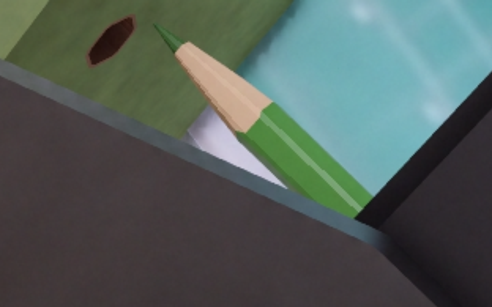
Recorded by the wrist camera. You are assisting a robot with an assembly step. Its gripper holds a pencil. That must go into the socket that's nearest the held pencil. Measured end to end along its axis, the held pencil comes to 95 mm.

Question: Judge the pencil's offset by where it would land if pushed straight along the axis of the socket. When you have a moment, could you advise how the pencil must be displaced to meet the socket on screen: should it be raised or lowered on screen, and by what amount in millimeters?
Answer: Lowered, 6.1 mm
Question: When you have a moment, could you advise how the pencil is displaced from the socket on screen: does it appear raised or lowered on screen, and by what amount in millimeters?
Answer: Raised, 6.1 mm
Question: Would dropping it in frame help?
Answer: Yes
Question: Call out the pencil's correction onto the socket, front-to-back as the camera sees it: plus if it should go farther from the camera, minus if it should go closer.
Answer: +2.0 mm
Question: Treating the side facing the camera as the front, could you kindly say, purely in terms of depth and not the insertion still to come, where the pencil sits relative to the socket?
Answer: In front of it
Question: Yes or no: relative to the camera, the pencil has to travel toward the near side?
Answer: No
